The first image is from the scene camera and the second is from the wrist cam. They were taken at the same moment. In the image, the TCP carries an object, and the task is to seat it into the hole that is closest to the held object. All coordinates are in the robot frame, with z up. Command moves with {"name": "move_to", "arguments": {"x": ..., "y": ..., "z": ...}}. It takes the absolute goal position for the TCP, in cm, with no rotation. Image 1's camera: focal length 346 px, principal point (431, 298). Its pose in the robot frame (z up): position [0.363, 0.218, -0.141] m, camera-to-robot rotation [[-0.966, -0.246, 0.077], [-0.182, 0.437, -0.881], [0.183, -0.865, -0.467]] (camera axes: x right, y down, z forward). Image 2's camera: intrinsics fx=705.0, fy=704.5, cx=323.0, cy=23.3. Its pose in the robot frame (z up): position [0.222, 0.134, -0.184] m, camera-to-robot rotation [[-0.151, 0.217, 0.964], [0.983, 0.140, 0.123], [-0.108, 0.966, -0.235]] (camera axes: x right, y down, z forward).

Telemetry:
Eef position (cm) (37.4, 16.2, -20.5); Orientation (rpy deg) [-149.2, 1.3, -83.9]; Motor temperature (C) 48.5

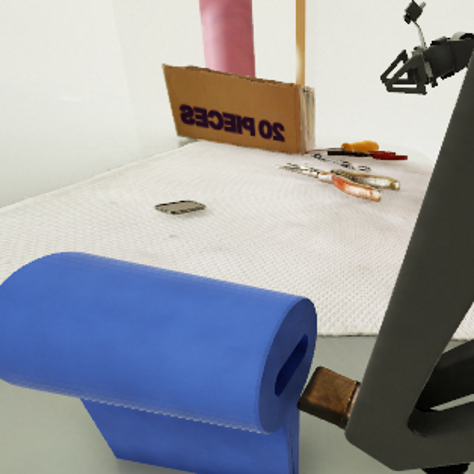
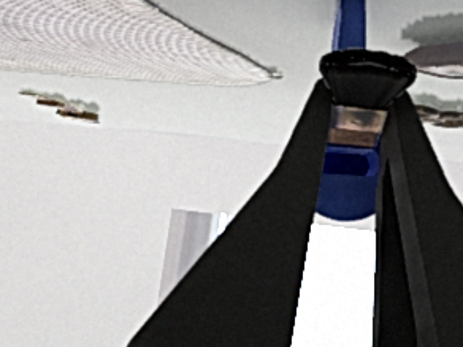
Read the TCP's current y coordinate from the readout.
16.2
